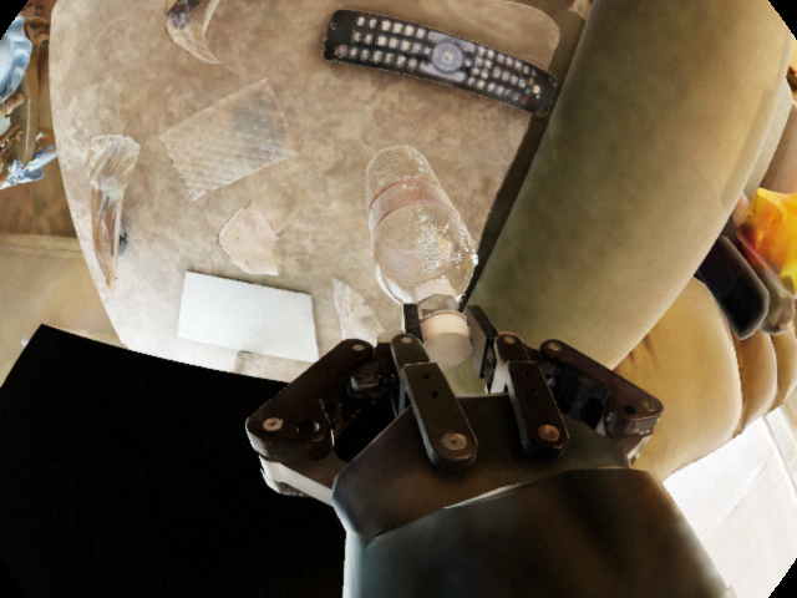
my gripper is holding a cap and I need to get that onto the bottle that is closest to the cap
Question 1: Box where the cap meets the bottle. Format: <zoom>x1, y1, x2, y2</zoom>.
<zoom>370, 250, 500, 380</zoom>
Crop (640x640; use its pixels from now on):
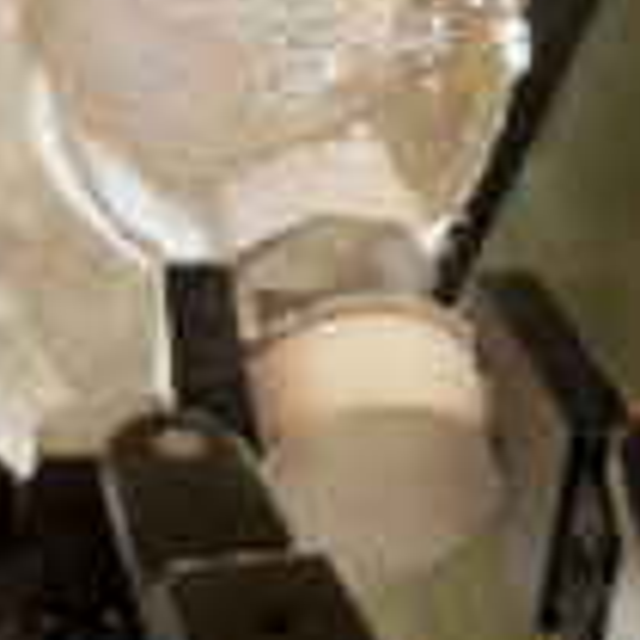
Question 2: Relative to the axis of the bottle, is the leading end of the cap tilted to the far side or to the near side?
Far side
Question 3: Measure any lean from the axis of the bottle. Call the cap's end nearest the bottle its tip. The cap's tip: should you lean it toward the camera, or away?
toward
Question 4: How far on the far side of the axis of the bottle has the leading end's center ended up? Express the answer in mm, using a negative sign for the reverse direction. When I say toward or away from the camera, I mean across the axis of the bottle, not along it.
5.1
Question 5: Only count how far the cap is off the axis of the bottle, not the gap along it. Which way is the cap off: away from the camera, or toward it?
away
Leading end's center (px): [350, 403]
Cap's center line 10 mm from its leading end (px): [368, 472]
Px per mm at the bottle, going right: 9.3
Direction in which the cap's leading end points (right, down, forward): [-0.09, -0.62, 0.78]
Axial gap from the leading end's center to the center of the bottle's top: 10.6 mm
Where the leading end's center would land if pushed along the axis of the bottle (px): [331, 330]
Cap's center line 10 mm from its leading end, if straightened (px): [368, 477]
